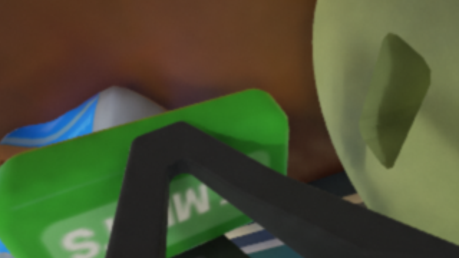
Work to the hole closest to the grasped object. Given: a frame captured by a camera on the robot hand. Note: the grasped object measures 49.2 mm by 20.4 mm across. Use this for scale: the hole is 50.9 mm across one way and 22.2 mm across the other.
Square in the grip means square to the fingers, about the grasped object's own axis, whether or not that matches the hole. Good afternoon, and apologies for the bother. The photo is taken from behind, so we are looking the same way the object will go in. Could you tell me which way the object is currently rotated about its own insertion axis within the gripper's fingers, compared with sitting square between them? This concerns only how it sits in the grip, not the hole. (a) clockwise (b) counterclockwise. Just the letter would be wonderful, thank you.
b

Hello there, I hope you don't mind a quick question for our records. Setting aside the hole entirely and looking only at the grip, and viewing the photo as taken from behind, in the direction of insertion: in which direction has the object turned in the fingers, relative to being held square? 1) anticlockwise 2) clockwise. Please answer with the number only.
1

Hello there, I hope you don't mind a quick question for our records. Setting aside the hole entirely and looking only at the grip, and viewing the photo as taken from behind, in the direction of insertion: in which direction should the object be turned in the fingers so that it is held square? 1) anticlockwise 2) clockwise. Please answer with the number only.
2

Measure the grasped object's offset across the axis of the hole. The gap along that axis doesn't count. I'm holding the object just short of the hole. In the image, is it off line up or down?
down

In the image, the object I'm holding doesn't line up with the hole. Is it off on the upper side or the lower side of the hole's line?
lower

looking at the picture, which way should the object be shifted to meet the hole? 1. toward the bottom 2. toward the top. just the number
2

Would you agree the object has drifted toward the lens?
No

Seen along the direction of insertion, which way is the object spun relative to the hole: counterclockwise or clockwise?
It's spun counterclockwise.

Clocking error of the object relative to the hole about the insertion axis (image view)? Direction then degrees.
CCW 7 deg

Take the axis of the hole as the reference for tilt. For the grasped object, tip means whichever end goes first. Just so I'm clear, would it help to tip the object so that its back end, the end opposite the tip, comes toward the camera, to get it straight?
No

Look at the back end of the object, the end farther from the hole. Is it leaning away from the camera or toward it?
Toward it

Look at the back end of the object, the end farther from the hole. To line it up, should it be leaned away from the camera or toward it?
Away

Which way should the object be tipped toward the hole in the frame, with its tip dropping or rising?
dropping

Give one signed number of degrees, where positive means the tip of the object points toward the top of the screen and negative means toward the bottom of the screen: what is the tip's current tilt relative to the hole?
2

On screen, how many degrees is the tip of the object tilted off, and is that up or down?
2°, up
